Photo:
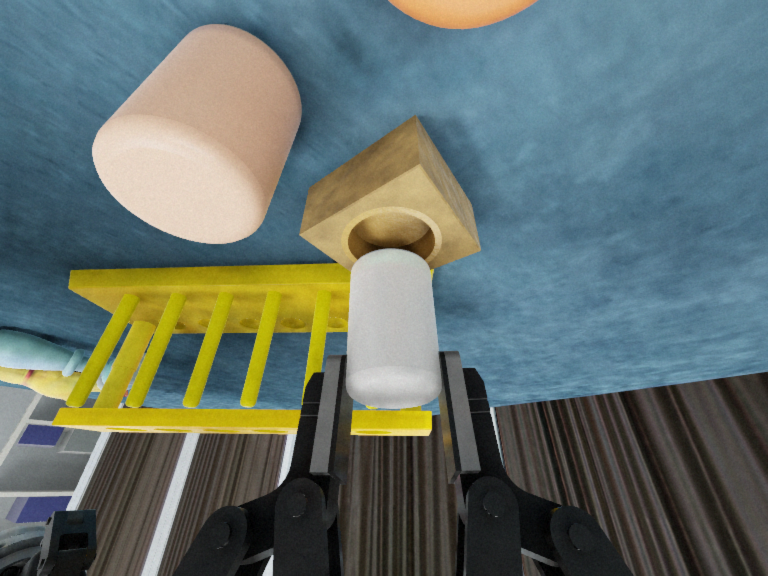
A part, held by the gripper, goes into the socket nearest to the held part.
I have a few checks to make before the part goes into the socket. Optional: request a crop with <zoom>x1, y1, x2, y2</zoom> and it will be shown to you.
<zoom>230, 140, 580, 490</zoom>
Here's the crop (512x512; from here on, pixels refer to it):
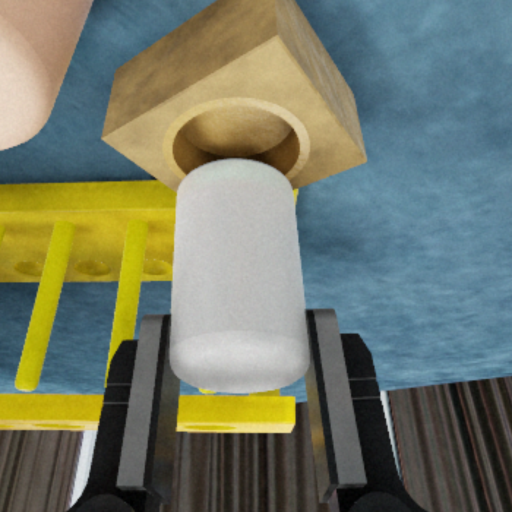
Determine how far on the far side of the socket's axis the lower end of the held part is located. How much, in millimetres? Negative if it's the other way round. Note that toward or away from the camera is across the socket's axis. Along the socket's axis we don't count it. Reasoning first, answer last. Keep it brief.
Leading end at [234, 198], socket at [236, 153]
Gap along the axis ≈ 5.5 mm
Pushed straight in, it lands at [234, 184]
Its miss has a component of 30.9 px away from the camera
Scale that way ≈ 2.06 px/mm
Offset = 30.9 / 2.06 = 15.0 mm
So: 15.0
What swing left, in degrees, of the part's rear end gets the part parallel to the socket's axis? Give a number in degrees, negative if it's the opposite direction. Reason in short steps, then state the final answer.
Leading end at [234, 198]
50 mm back along its center line: [236, 357]
If it were straight, that would be at [235, 362]
The difference has a component of 1.2 px right
At about 4.04 px/mm, that's 1.2 / 4.04 = 0.3 mm
Its rear end leans asin(0.3 / 50) = 0° that way
So: 0
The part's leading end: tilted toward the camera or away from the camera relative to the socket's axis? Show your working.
If it were straight, the part would be seen about 55° from end-on
It's seen about 51° from end-on
Its rear end leans 55 - 51 = 4° toward the camera, so its leading end points away from the camera
So: away
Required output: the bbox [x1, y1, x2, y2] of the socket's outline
[172, 105, 300, 190]
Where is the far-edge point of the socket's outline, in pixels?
[236, 190]
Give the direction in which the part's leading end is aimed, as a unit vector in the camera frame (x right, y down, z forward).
[0.01, -0.80, 0.60]
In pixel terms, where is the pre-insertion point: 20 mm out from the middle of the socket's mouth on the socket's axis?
[236, 211]
